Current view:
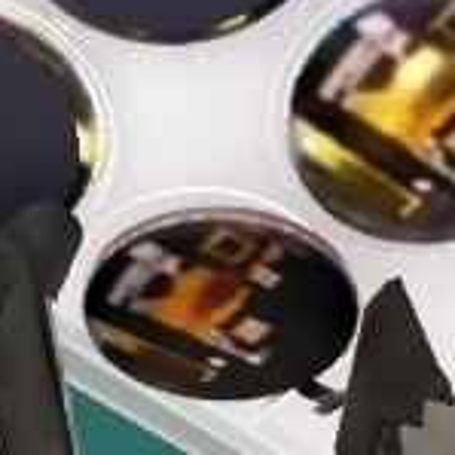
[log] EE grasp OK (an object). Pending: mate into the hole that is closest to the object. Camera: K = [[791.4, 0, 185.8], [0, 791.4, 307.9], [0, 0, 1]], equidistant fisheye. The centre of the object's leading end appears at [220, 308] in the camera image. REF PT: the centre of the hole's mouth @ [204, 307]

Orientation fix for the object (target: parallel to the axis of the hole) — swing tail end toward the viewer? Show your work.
Leading end at [220, 308]
10 mm back along its center line: [219, 355]
If it were straight, that would be at [218, 350]
The difference has a component of 4.5 px away from the viewer
At about 4.44 px/mm, that's 4.5 / 4.44 = 1.0 mm
Its tail end leans asin(1.0 / 10) = 6° that way, so its leading end points toward the viewer
Answer: Yes
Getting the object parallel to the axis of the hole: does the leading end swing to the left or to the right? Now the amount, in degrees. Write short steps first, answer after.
Leading end at [220, 308]
10 mm back along its center line: [219, 355]
If it were straight, that would be at [218, 350]
The difference has a component of 1.0 px to the right
At about 6.35 px/mm, that's 1.0 / 6.35 = 0.2 mm
Its tail end leans asin(0.2 / 10) = 1° that way, so its leading end points to the left
Answer: Right, 1°
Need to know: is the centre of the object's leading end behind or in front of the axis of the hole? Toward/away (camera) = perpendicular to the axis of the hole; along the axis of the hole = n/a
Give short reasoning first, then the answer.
Leading end at [220, 308], hole at [204, 307]
Gap along the axis ≈ 6.7 mm
Pushed straight in, it lands at [222, 281]
Its miss has a component of 26.2 px toward the viewer
Scale that way ≈ 4.29 px/mm
Offset = 26.2 / 4.29 = 6.1 mm
Answer: In front
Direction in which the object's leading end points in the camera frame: [0.05, -0.74, 0.66]
